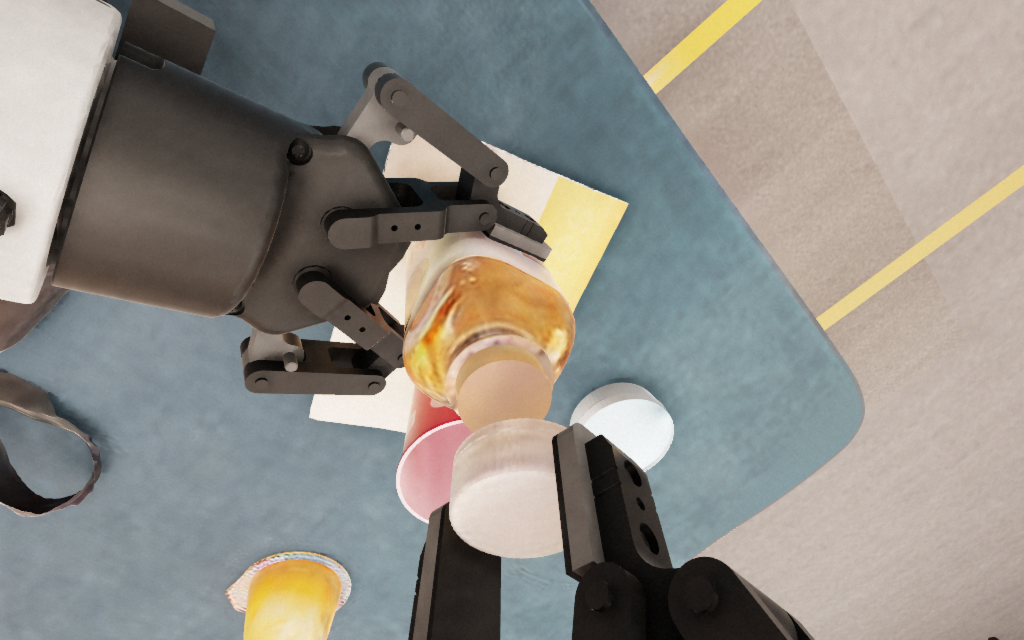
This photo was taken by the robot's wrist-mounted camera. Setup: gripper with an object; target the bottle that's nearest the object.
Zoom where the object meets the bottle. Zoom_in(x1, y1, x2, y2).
zoom_in(340, 300, 620, 580)
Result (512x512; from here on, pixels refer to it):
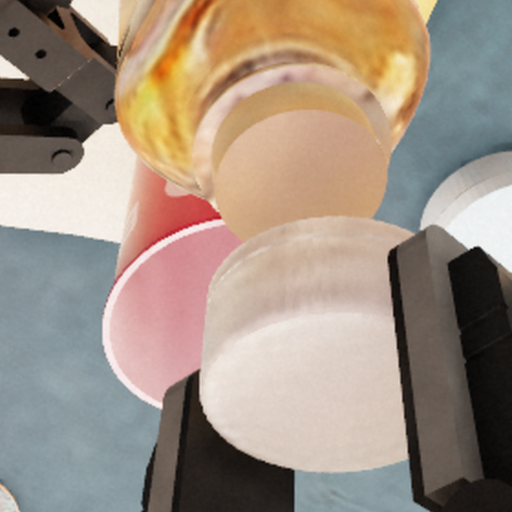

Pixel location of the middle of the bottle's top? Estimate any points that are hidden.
x=302, y=185

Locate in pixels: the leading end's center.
x=333, y=303

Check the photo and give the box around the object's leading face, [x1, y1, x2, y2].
[207, 215, 459, 378]

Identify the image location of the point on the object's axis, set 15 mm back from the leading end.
x=337, y=389

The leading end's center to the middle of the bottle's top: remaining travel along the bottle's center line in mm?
30.5 mm

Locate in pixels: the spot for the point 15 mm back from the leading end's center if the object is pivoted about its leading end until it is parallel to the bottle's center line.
x=352, y=377

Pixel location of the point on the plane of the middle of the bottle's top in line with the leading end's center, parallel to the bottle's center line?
x=303, y=185

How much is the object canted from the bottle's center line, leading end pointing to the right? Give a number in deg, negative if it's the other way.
10

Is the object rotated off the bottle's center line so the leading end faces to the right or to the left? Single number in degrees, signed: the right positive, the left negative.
10

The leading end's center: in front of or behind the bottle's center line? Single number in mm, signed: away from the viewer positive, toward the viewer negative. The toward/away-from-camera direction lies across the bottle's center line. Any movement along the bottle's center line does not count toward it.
0.1

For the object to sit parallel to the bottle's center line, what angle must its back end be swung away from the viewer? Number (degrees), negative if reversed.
-7
